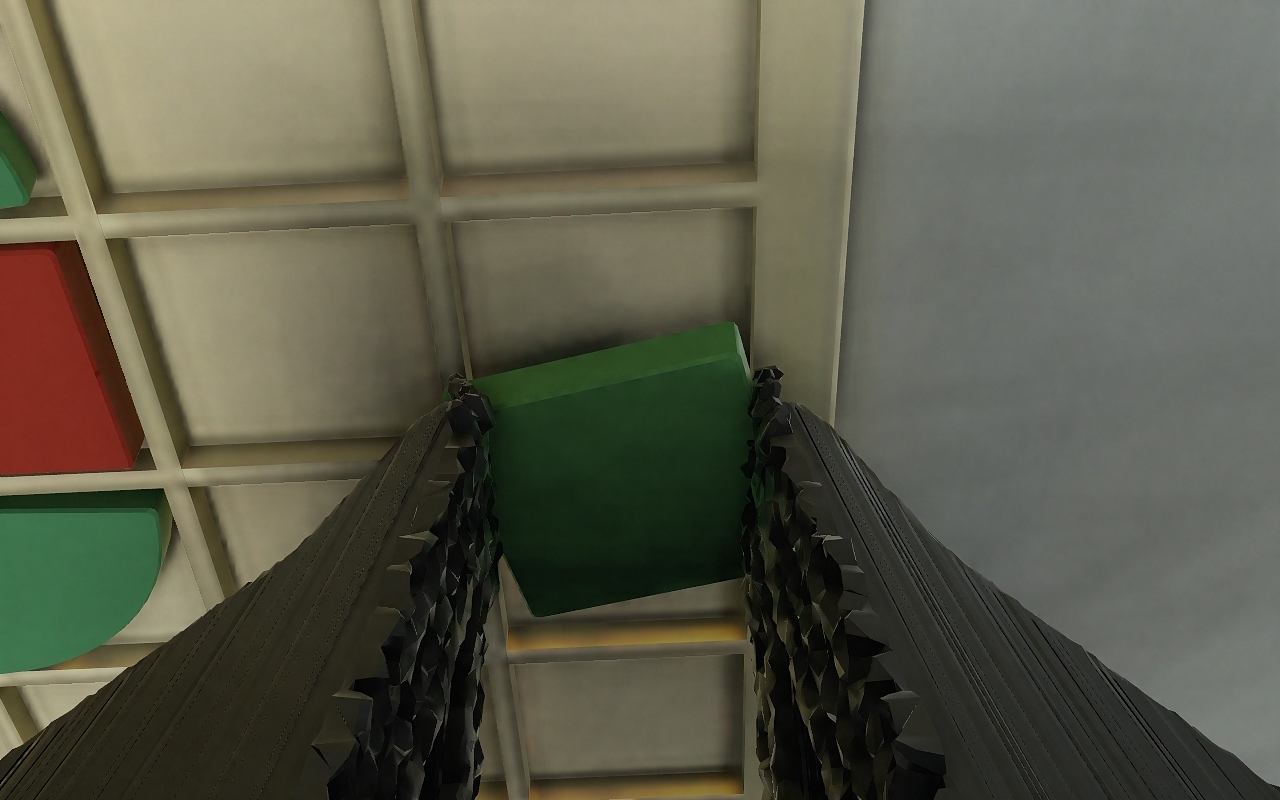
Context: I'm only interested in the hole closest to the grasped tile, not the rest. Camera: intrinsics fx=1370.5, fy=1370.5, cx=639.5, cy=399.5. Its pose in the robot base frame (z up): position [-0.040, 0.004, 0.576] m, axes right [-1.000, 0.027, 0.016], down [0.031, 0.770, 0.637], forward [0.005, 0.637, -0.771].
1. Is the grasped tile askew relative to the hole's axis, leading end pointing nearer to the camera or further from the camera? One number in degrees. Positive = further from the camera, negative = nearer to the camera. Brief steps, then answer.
If it were straight, the grasped tile would be seen about 42° from end-on
It's seen about 42° from end-on
Its tail end leans 42 - 42 = 0°
Answer: 0
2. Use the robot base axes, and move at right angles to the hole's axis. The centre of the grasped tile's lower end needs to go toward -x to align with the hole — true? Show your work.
Move to the right ≈ -1.7 mm, along [-1.00, 0.03, 0.00]
Move further from the camera ≈ -6.2 mm, along [0.03, 1.00, 0.00]
x: -1.7 × -1.0 + -6.2 × 0.03 = 1.5 mm
Answer: no
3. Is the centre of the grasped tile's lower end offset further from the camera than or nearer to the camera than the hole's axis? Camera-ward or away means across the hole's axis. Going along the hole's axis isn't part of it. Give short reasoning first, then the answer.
Leading end at (627, 461), hole at (607, 339)
Gap along the axis ≈ 10.2 mm
Pushed straight in, it lands at (626, 390)
Its miss has a component of 51.3 px further from the camera
Scale that way ≈ 8.32 px/mm
Offset = 51.3 / 8.32 = 6.2 mm
Answer: further
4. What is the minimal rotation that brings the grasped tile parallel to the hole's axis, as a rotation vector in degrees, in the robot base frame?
[0, 0, 0]
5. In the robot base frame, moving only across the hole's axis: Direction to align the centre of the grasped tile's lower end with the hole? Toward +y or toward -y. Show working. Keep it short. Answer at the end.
Move to the right ≈ -1.7 mm, along [-1.00, 0.03, 0.00]
Move further from the camera ≈ -6.2 mm, along [0.03, 1.00, 0.00]
y: -1.7 × 0.03 + -6.2 × 1.0 = -6.3 mm
Answer: -y
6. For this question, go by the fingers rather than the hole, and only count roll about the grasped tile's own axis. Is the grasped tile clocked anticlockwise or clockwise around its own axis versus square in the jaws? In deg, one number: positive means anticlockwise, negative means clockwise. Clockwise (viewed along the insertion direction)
+16
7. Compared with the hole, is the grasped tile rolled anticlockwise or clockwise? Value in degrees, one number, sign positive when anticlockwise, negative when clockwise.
+13
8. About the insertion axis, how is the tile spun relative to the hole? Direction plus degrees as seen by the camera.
CCW 13°
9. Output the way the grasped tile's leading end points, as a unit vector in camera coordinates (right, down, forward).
[-0.02, -0.63, 0.78]
